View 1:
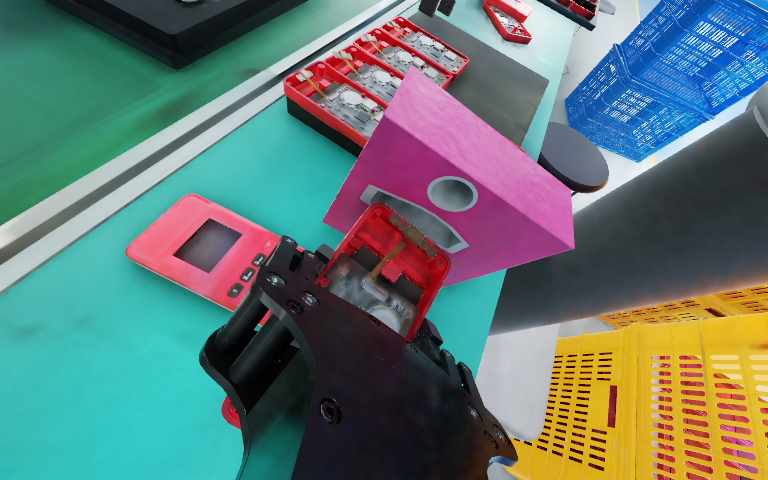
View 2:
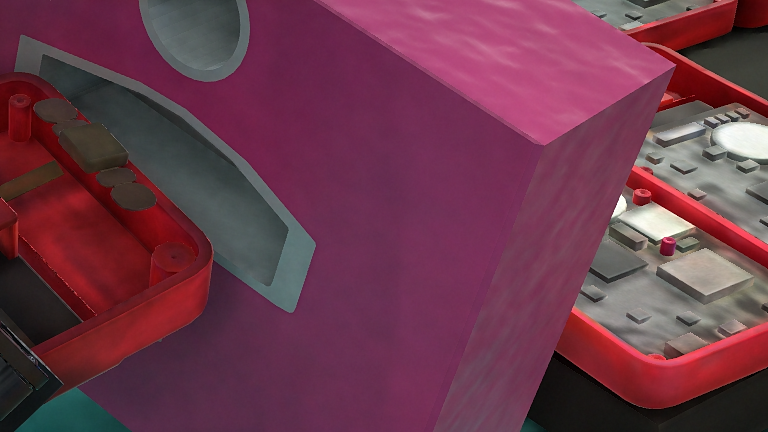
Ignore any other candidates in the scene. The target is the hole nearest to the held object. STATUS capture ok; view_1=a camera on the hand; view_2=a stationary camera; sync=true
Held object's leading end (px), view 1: [414, 231]
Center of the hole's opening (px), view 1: [418, 220]
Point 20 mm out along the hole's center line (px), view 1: [409, 246]
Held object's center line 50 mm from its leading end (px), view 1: [369, 301]
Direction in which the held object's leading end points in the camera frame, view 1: [0.52, -0.77, 0.37]
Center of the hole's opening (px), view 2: [157, 155]
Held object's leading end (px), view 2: [124, 172]
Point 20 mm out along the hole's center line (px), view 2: [82, 191]
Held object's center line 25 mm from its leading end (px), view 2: [9, 225]
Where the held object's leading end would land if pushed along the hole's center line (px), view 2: [156, 156]
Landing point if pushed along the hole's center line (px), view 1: [417, 220]

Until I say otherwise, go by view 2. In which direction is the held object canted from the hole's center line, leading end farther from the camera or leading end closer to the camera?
Closer

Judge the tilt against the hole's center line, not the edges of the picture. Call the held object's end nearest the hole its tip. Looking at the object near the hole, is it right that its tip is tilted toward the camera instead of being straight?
Yes
